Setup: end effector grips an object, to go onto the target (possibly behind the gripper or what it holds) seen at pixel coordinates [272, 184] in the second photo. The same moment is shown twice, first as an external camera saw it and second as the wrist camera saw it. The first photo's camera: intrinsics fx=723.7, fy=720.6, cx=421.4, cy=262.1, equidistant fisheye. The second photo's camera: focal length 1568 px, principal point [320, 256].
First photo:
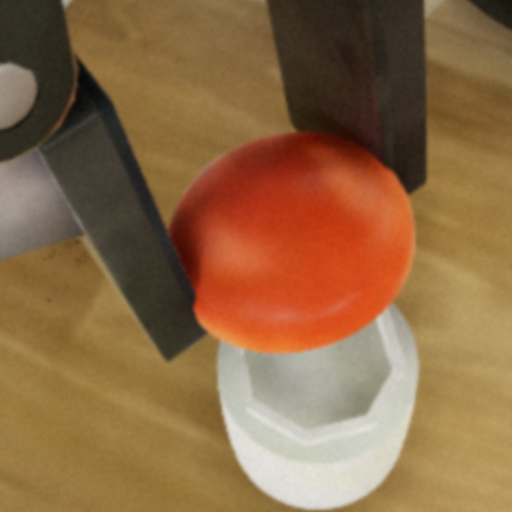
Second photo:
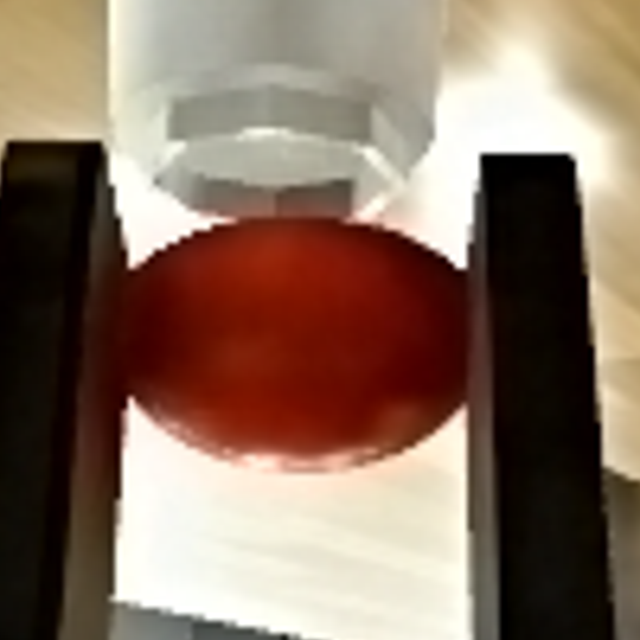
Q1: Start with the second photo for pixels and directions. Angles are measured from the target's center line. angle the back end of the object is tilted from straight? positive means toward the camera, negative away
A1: +14°
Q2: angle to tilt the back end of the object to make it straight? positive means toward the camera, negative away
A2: -14°
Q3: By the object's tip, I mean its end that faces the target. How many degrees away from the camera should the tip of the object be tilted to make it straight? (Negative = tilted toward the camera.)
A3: -14°
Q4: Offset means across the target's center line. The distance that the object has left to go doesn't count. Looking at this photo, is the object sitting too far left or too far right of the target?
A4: It's sitting too far right.
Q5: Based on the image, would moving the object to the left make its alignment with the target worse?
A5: No
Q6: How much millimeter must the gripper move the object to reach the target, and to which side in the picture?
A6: 2.5 mm to the left
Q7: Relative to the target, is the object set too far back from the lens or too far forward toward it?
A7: Too far forward toward the lens, 9.0 mm.
